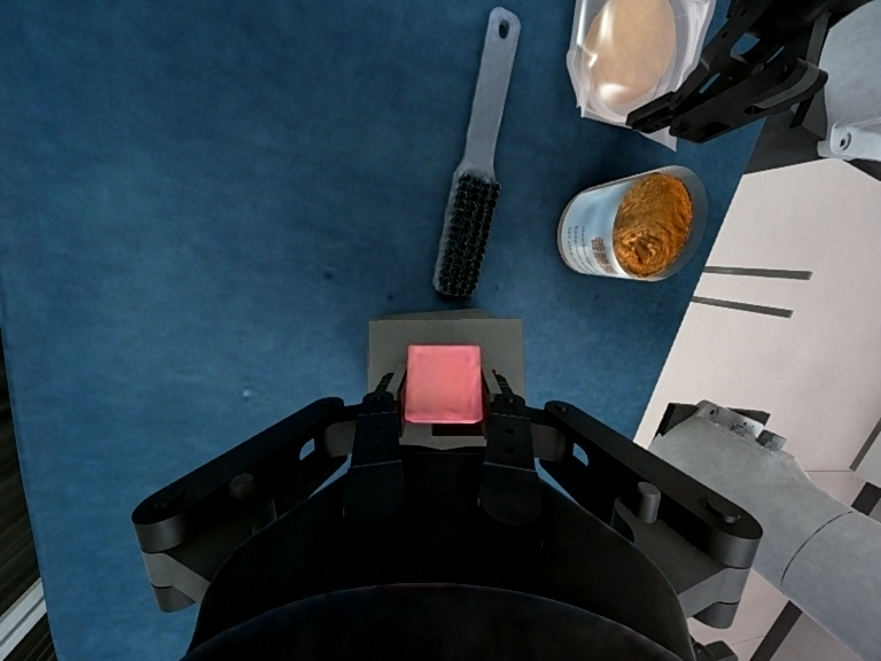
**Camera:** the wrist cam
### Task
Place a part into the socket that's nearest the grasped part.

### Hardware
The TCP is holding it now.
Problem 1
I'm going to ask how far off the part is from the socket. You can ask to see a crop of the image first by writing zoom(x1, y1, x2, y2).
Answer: zoom(330, 290, 520, 480)
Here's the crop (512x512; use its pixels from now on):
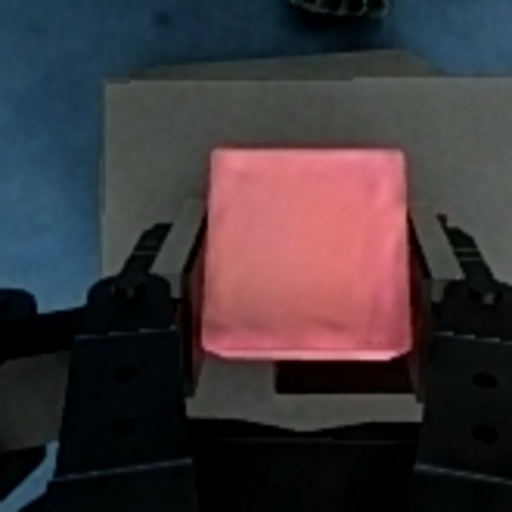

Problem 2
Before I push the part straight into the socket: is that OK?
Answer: Not yet. Swing the part's tail end 13 degrees toward the bottom of the picture, pivoting on its leading end. Move the part 12.3 mm to the right and 6.7 mm toward the bottom of the picture. Then slide it straight in.
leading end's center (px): (306, 273)
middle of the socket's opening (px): (361, 302)
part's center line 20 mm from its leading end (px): (306, 259)
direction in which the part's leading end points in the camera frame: [0.01, 0.35, 0.94]

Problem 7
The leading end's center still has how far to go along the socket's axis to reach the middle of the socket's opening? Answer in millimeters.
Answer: Can't tell exactly from nearly end-on: probably 0 to 10 mm. A look from the side would settle it.
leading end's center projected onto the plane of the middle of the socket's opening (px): (307, 271)
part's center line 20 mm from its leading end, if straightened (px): (305, 282)
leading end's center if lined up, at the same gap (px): (362, 305)
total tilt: 13 degrees
